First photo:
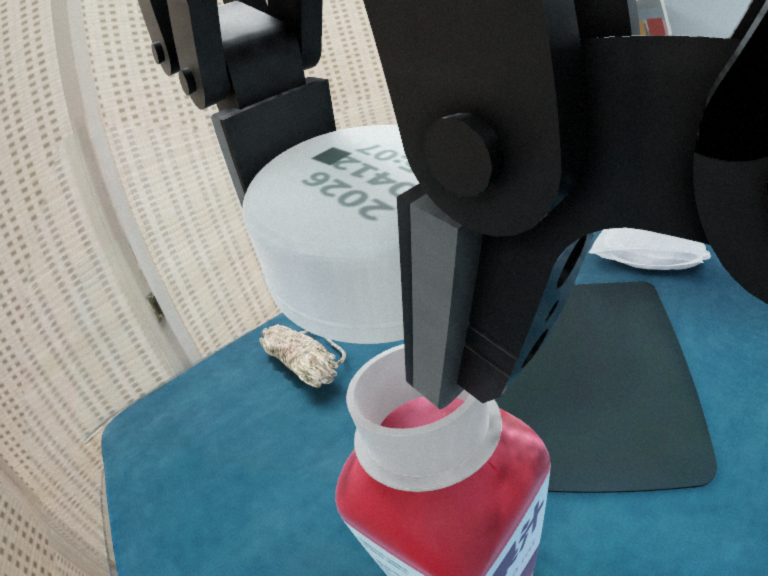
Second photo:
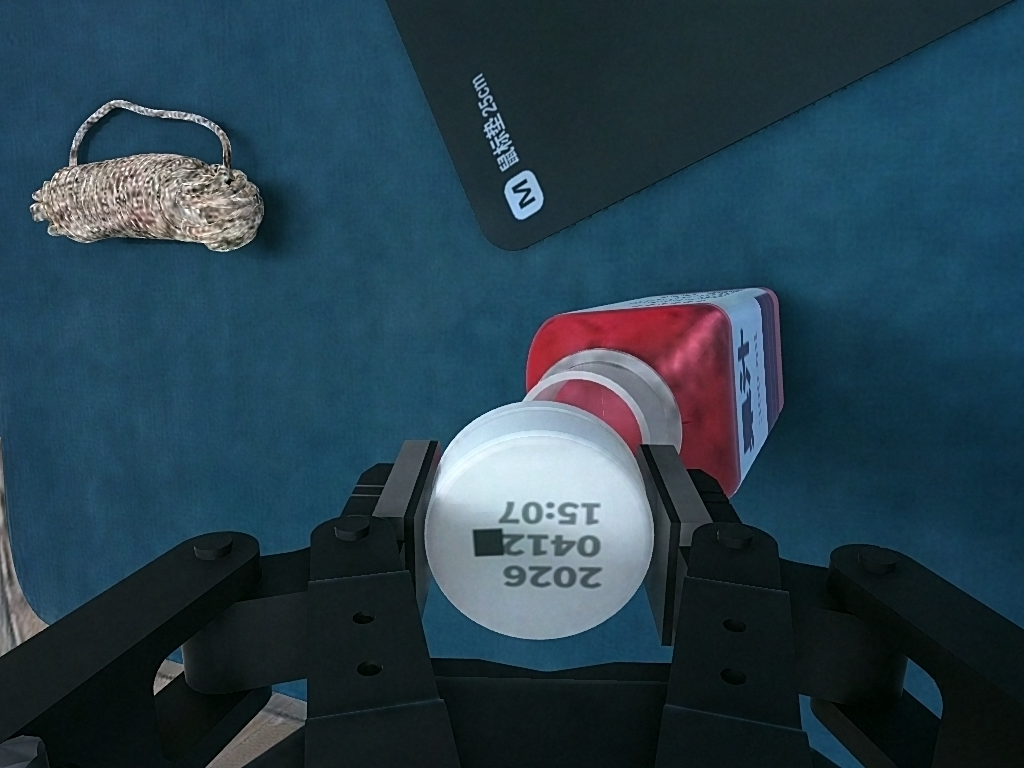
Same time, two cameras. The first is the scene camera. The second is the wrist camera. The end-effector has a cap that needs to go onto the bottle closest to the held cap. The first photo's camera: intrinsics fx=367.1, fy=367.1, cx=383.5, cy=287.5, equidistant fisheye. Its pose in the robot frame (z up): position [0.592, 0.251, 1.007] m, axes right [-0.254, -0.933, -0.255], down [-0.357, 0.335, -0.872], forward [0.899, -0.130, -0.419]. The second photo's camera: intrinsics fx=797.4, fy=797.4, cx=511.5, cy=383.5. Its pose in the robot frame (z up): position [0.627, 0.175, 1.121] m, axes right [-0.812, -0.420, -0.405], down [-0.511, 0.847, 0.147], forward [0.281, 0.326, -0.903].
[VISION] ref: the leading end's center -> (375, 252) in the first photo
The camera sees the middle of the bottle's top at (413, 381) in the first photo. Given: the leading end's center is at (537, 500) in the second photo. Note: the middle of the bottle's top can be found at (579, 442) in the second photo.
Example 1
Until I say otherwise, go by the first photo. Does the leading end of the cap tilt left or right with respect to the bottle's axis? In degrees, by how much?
7 deg left
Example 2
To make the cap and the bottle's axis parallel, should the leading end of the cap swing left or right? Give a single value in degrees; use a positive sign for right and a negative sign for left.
7
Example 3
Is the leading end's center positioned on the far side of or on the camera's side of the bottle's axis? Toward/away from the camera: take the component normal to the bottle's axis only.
Camera's side
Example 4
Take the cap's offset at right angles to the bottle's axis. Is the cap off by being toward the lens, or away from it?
Toward the lens, 5 mm.
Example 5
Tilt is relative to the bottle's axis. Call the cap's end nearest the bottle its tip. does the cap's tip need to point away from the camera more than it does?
no
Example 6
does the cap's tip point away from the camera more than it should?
yes
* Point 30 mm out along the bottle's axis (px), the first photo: (380, 269)
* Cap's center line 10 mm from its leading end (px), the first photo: (369, 207)
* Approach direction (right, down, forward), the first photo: [0.25, 0.87, 0.42]
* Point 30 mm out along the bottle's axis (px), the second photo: (529, 475)
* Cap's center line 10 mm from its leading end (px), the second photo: (538, 524)
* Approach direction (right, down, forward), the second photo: [0.40, -0.15, 0.90]
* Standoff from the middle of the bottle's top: 36 mm
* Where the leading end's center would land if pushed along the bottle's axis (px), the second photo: (595, 457)
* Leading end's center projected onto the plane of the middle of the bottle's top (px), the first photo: (416, 394)
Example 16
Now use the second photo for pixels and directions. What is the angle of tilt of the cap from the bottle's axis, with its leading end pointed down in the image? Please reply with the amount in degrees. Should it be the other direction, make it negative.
-7
